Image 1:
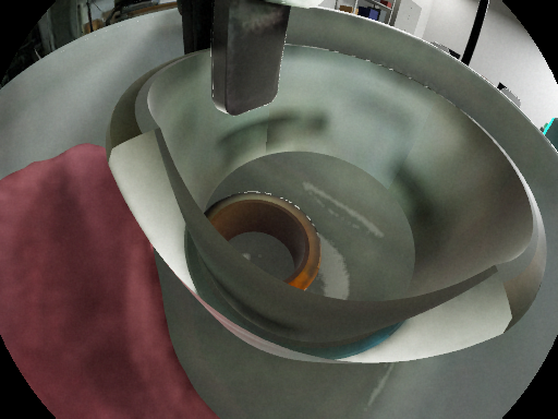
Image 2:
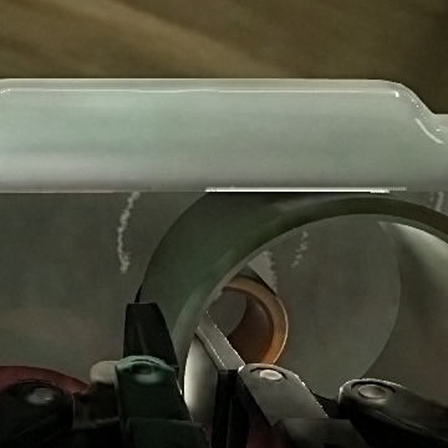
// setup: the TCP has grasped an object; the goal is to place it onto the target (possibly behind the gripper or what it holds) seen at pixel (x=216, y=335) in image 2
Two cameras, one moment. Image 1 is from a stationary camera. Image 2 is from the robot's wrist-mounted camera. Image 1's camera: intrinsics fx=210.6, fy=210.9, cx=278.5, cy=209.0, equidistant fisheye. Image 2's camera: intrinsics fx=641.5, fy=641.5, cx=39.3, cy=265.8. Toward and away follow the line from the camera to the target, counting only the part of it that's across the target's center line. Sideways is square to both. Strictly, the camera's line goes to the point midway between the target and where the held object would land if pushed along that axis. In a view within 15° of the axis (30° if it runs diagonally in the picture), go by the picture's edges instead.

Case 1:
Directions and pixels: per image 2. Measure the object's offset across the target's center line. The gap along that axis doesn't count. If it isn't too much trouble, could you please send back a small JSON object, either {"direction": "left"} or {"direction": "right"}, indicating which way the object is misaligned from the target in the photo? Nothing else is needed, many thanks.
{"direction": "right"}
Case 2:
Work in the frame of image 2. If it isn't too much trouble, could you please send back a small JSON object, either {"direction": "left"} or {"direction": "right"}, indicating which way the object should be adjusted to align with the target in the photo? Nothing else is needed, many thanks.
{"direction": "left"}
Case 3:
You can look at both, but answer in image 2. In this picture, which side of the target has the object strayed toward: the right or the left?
It has strayed toward the right.
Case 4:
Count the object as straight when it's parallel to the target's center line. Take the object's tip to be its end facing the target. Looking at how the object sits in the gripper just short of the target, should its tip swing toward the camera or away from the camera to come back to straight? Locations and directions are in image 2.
Its tip should swing 3° toward the camera.
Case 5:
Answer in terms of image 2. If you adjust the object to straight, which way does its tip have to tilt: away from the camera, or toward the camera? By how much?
Toward the camera, 3 degrees
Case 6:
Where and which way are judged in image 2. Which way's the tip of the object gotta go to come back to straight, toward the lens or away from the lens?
Toward
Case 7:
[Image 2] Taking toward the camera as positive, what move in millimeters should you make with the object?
-2.5 mm
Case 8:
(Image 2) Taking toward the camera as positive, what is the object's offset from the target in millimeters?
2.5 mm
